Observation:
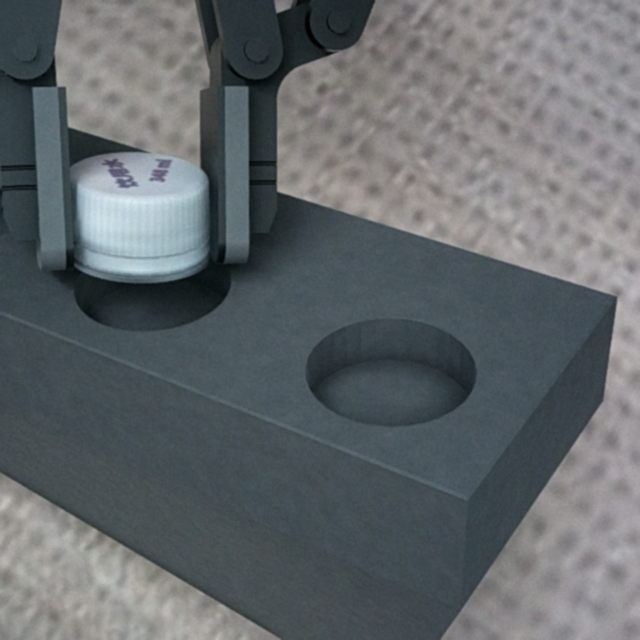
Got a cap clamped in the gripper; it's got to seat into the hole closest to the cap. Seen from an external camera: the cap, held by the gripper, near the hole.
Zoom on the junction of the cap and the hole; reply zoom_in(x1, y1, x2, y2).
zoom_in(0, 110, 300, 410)
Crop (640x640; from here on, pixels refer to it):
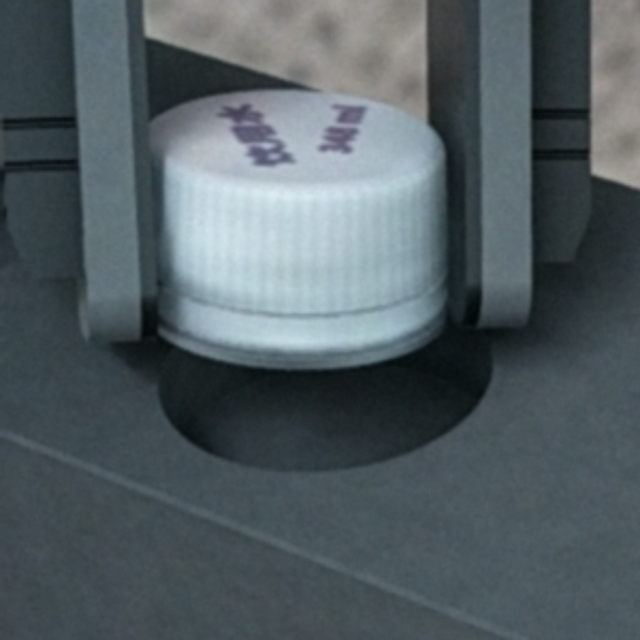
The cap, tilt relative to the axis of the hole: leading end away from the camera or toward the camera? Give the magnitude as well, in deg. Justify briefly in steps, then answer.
If it were straight, the cap would be seen about 57° from end-on
It's seen about 67° from end-on
Its rear end leans 67 - 57 = 10° away from the camera, so its leading end points toward the camera
Answer: toward, 10 degrees
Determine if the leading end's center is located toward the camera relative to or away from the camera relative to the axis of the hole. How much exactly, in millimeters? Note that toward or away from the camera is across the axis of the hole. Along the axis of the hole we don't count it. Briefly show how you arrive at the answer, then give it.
Leading end at [297, 308], hole at [326, 370]
Gap along the axis ≈ 7.0 mm
Pushed straight in, it lands at [304, 364]
Its miss has a component of 9.0 px away from the camera
Scale that way ≈ 5.49 px/mm
Offset = 9.0 / 5.49 = 1.6 mm
Answer: away, 1.6 mm
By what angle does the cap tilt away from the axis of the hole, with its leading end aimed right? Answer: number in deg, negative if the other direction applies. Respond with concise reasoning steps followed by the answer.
Leading end at [297, 308]
10 mm back along its center line: [298, 217]
If it were straight, that would be at [286, 225]
The difference has a component of 12.5 px right
At about 10.02 px/mm, that's 12.5 / 10.02 = 1.2 mm
Its rear end leans asin(1.2 / 10) = 7° that way, so its leading end points left
Answer: -7
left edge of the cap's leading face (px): [141, 308]
